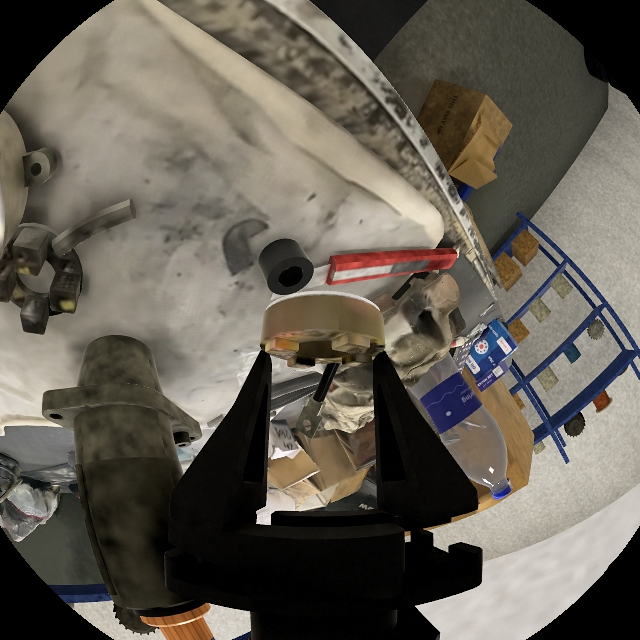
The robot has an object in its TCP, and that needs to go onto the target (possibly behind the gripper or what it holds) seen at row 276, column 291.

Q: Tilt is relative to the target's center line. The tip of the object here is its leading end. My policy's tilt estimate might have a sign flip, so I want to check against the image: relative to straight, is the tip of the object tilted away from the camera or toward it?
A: The tip is tilted toward the camera.
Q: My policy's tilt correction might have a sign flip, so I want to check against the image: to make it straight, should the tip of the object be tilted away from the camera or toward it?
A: The tip should be tilted away from the camera.
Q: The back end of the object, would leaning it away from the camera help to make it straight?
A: No
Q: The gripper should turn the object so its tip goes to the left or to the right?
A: So the tip goes to the left.
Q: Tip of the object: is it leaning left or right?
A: Right.
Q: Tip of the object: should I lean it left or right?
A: Left.
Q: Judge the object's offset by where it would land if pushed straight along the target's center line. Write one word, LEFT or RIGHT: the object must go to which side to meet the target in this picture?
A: LEFT
